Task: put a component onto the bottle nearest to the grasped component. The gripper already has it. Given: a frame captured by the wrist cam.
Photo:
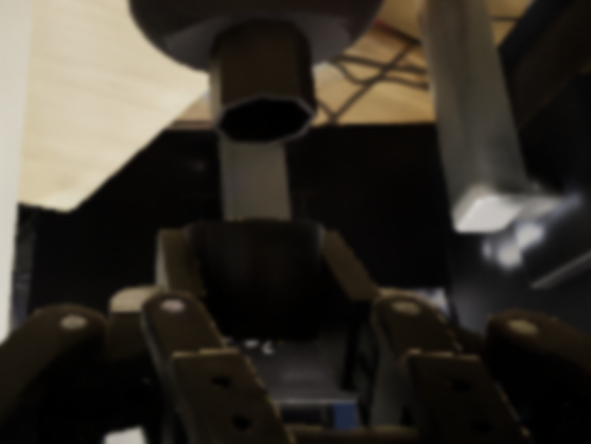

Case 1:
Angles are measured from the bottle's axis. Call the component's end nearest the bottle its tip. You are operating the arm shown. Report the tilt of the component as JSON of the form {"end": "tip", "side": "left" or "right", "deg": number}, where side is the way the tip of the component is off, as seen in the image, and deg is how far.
{"end": "tip", "side": "right", "deg": 2.4}
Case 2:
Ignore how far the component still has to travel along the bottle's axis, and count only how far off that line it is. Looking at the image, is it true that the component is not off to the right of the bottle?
Yes
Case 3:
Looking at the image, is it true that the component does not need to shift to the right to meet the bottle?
No
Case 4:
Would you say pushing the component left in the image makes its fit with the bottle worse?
Yes
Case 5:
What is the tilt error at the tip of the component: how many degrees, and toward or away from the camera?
13.6° toward the camera
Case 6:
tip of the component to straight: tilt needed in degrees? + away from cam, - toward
+13.6°
